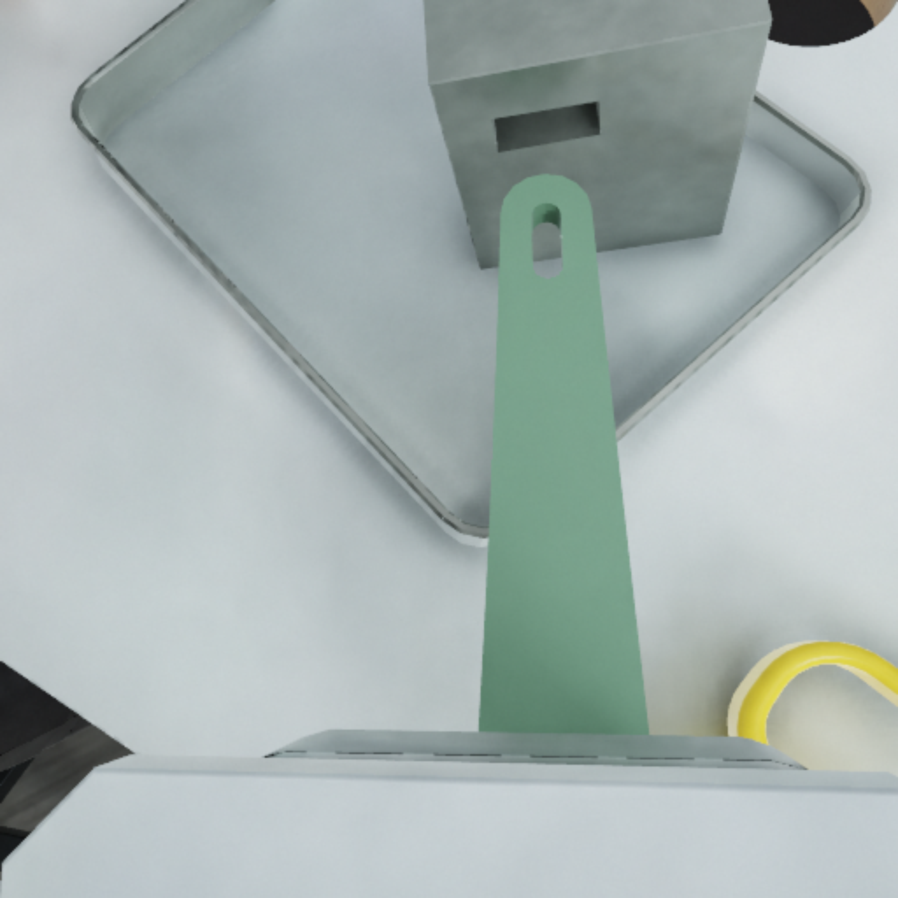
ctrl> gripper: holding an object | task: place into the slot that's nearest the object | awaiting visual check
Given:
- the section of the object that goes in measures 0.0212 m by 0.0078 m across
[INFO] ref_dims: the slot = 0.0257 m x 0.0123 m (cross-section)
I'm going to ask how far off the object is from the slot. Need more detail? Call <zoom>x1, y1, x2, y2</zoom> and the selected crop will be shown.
<zoom>340, 30, 770, 460</zoom>
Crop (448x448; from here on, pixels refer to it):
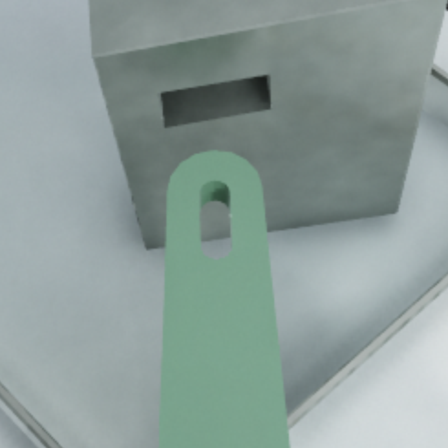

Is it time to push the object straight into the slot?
No. Swing the object's back end 4° to the right, pivoting on its leading end. Roll it 4° anticlockwise, as seen from its back end. Move the object 2 mm to the right. Then slide it straight in.
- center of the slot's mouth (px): [215, 101]
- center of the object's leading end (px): [213, 161]
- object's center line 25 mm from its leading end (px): [216, 256]
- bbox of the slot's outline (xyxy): [157, 73, 271, 128]
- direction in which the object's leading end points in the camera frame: [0.01, -0.94, 0.33]
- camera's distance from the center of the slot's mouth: 21.5 cm
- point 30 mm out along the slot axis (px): [228, 211]
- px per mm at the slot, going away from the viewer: 2.9
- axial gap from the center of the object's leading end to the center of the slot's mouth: 15 mm
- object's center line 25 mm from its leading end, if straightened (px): [223, 256]
